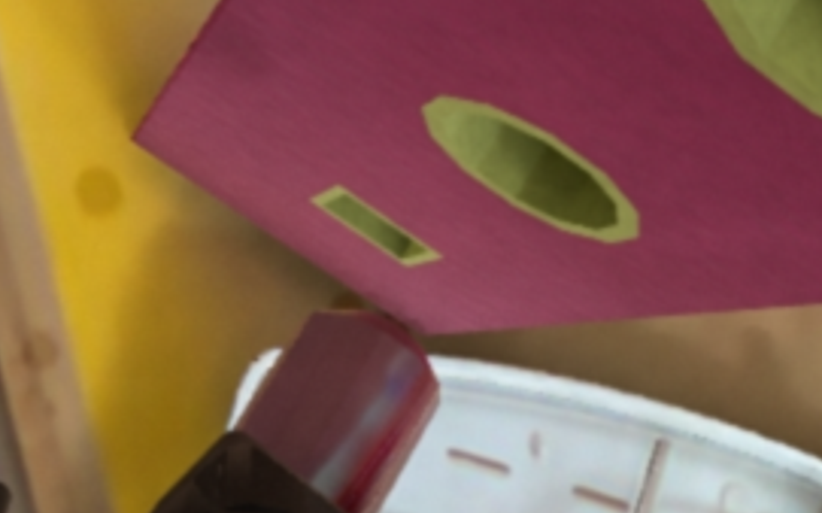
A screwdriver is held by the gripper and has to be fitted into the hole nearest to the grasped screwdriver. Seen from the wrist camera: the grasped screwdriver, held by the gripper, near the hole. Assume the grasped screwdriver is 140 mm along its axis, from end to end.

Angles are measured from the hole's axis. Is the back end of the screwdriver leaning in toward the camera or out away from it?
toward
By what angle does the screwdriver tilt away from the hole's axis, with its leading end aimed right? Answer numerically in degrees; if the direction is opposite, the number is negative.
-0.7
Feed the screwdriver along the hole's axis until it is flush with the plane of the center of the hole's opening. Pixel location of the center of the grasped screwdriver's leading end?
(490, 164)
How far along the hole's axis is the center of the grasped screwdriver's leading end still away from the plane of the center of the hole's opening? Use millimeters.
27 mm
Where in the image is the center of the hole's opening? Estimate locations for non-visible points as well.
(529, 172)
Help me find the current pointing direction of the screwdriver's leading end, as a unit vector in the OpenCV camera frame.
[0.47, -0.80, 0.37]
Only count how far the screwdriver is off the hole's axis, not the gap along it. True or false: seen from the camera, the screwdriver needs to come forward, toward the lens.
True
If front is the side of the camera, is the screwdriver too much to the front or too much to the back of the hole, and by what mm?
Too much to the back, 6 mm.
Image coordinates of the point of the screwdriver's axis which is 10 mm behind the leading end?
(347, 400)
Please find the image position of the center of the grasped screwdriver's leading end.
(383, 338)
